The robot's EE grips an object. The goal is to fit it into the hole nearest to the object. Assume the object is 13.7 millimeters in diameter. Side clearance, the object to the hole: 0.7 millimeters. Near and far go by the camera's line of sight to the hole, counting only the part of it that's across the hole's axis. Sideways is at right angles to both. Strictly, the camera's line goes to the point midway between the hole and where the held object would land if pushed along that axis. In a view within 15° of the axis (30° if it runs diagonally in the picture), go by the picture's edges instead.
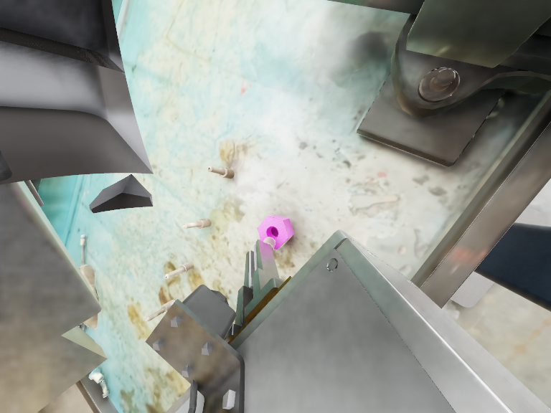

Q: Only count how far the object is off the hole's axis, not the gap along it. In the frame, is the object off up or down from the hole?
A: down
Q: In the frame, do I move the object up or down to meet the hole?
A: up
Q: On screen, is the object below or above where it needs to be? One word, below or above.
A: below
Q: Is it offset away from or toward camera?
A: Away
